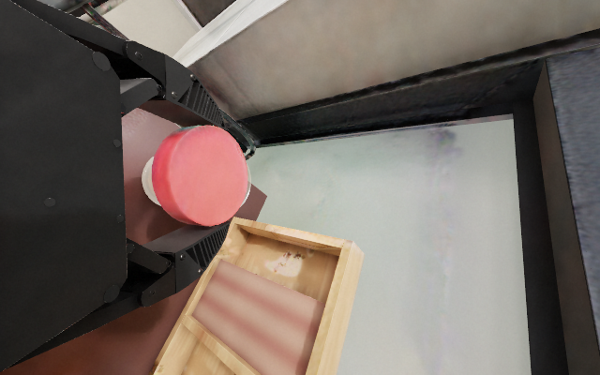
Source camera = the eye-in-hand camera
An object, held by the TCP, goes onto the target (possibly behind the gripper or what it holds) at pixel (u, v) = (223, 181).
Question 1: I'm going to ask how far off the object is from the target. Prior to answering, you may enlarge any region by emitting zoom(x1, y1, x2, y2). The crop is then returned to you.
zoom(0, 20, 320, 340)
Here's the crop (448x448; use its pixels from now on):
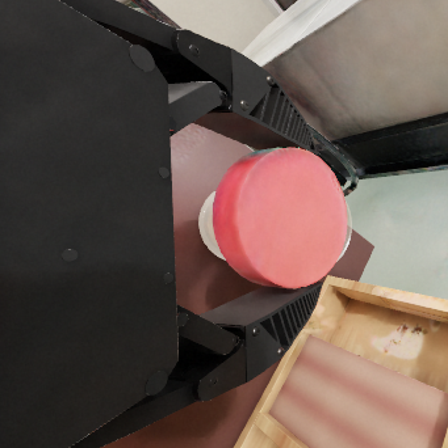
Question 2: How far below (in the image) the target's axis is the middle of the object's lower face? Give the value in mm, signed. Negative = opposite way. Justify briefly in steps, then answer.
Leading end at [282, 218], target at [313, 225]
Gap along the axis ≈ 20.5 mm
Pushed straight on, it lands at [264, 218]
Its miss has a component of 6.0 px up in the image
Scale that way ≈ 1.6 px/mm
Offset = 6.0 / 1.6 = 3.8 mm
Answer: -3.8
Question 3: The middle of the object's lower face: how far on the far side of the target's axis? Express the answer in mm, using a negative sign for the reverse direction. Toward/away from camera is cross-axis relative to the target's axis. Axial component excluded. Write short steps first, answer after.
Leading end at [282, 218], target at [313, 225]
Gap along the axis ≈ 20.5 mm
Pushed straight on, it lands at [264, 218]
Its miss has a component of 49.3 px toward the camera
Scale that way ≈ 1.54 px/mm
Offset = 49.3 / 1.54 = 32.0 mm
Answer: -32.0
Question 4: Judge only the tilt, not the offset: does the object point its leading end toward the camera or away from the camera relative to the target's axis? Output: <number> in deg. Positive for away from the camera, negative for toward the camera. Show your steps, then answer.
Leading end at [282, 218]
10 mm back along its center line: [296, 218]
If it were straight, that would be at [292, 218]
The difference has a component of 4.3 px away from the camera
At about 1.82 px/mm, that's 4.3 / 1.82 = 2.4 mm
Its tail end leans asin(2.4 / 10) = 14° that way, so its leading end points toward the camera
Answer: -14
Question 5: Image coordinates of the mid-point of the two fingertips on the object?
[308, 218]
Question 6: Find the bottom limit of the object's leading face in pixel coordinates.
[282, 285]
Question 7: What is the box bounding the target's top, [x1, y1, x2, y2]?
[264, 177, 351, 273]
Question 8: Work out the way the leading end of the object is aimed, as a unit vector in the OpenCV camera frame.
[-0.91, -0.02, 0.41]
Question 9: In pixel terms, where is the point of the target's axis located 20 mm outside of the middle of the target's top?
[332, 226]
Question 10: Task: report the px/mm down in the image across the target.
1.5
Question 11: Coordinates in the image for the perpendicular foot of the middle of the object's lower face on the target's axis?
[332, 226]
